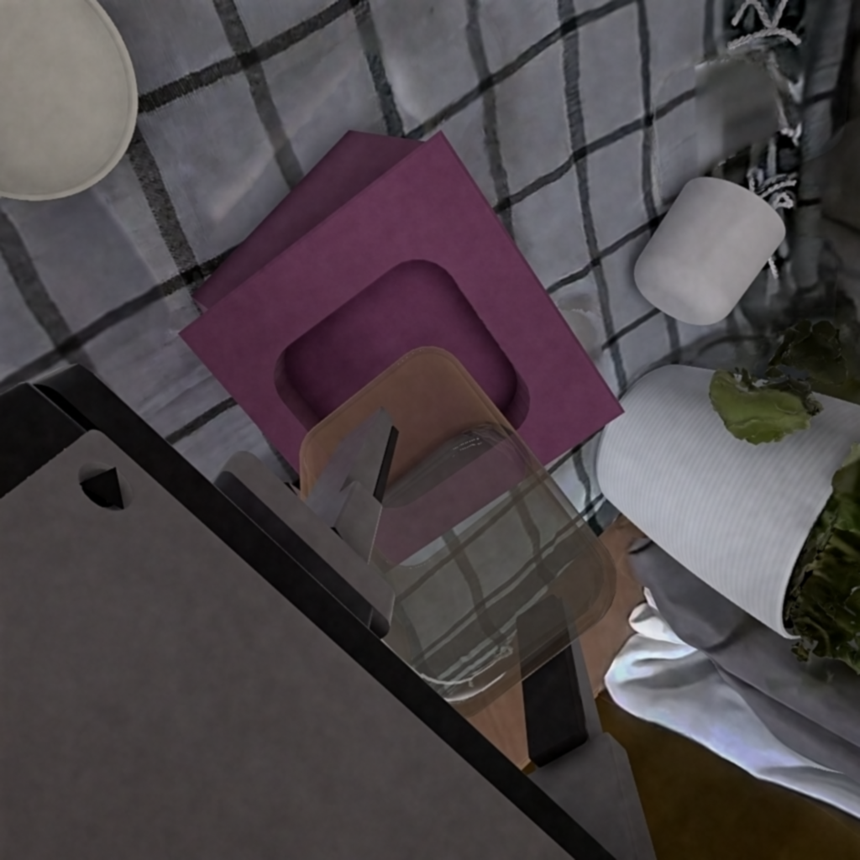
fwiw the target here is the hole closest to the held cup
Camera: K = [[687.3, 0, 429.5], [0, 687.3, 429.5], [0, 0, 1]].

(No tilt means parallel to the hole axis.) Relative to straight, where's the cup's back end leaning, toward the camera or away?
It's leaning toward the camera.

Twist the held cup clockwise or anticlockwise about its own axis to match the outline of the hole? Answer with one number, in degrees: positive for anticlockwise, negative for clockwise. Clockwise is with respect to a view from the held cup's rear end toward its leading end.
-2

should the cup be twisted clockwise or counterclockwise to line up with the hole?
clockwise

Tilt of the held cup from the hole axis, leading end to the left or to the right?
Left

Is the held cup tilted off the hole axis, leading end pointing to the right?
No

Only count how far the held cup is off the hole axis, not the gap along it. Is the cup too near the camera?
No

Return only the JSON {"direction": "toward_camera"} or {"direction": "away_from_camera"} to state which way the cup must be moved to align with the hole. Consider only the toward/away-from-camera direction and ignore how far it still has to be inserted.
{"direction": "toward_camera"}

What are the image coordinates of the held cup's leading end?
(418, 462)

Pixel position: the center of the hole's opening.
(404, 390)

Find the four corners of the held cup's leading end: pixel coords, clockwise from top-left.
(283, 451), (434, 330), (545, 473), (402, 584)

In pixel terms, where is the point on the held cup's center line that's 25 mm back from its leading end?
(427, 485)

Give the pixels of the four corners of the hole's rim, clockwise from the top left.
(256, 369), (427, 241), (545, 411), (383, 522)

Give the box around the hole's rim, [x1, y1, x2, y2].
[256, 241, 545, 522]

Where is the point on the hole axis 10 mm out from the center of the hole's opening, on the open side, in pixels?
(404, 398)

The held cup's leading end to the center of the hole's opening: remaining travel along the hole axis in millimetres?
Can't tell exactly from nearly end-on: roughly 0 to 11 mm. A look from the side would settle it.

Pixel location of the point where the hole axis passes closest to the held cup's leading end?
(404, 393)

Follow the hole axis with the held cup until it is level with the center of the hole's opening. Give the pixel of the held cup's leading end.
(417, 458)

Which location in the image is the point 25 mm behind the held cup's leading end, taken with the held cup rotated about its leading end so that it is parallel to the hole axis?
(421, 491)
